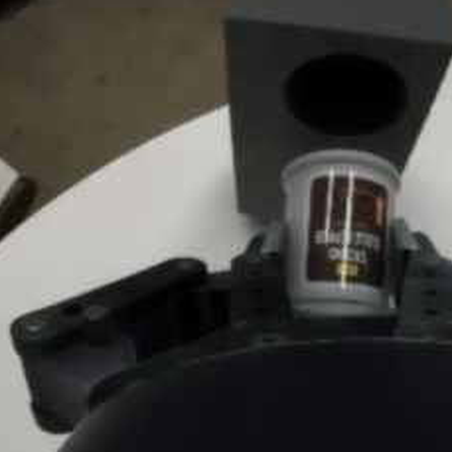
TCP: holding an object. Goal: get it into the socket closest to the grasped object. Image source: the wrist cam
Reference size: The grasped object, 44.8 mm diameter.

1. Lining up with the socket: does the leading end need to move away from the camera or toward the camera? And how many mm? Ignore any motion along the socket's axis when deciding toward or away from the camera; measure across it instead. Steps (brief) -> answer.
Leading end at x=341, y=178, socket at x=345, y=99
Gap along the axis ≈ 18.8 mm
Pushed straight in, it lands at x=343, y=138
Its miss has a component of 39.6 px away from the camera
Scale that way ≈ 1.61 px/mm
Offset = 39.6 / 1.61 = 24.6 mm
Answer: toward, 24.6 mm

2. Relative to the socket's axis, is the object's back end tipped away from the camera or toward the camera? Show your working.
If it were straight, the object would be seen about 59° from end-on
It's seen about 62° from end-on
Its back end leans 62 - 59 = 3° away from the camera, so its leading end points toward the camera
Answer: away

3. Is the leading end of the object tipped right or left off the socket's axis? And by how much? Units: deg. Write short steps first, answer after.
Leading end at x=341, y=178
50 mm back along its center line: x=334, y=308
If it were straight, that would be at x=334, y=307
The difference has a component of 0.1 px left
At about 3.05 px/mm, that's 0.1 / 3.05 = 0.0 mm
Its back end leans asin(0.0 / 50) = 0° that way
Answer: 0°

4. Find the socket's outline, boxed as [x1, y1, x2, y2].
[283, 54, 408, 135]

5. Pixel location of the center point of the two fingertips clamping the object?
x=340, y=241

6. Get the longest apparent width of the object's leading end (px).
118 px

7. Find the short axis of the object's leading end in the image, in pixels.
55 px

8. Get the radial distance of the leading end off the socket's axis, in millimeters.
24.6 mm
